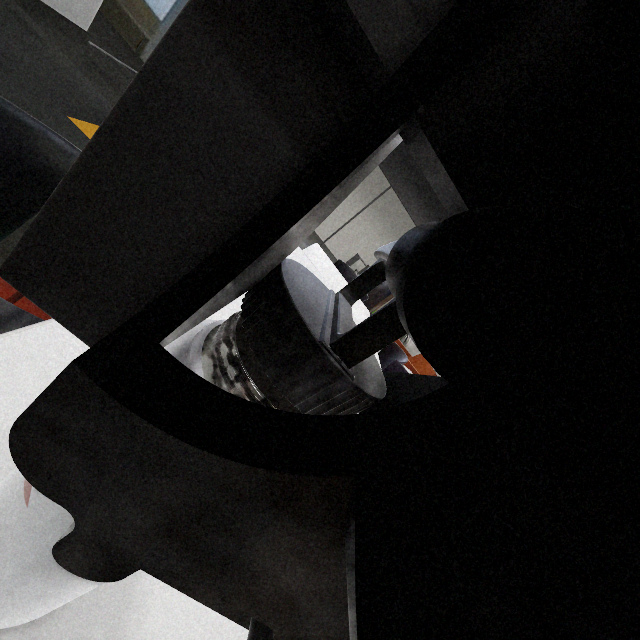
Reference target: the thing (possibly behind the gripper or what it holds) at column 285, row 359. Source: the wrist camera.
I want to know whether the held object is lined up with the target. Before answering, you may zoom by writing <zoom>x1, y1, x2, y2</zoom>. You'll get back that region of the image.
<zoom>130, 180, 400, 450</zoom>
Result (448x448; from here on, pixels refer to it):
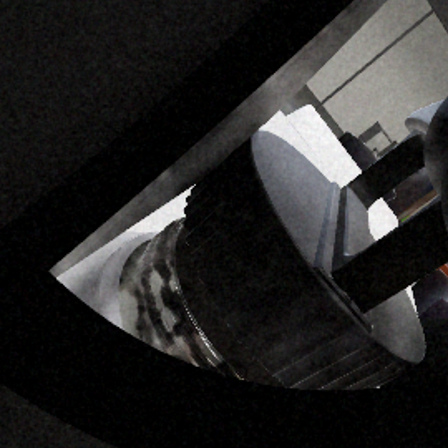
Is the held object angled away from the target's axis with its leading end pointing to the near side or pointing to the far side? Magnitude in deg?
near side, 1°
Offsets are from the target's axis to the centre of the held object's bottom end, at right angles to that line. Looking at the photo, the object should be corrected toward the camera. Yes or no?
Yes
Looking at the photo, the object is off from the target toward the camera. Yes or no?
No
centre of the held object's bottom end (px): (282,283)
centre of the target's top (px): (258,298)
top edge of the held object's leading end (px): (209,181)
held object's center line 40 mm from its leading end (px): (406,193)
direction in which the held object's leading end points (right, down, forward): [-0.77, 0.57, 0.28]
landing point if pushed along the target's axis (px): (263,296)
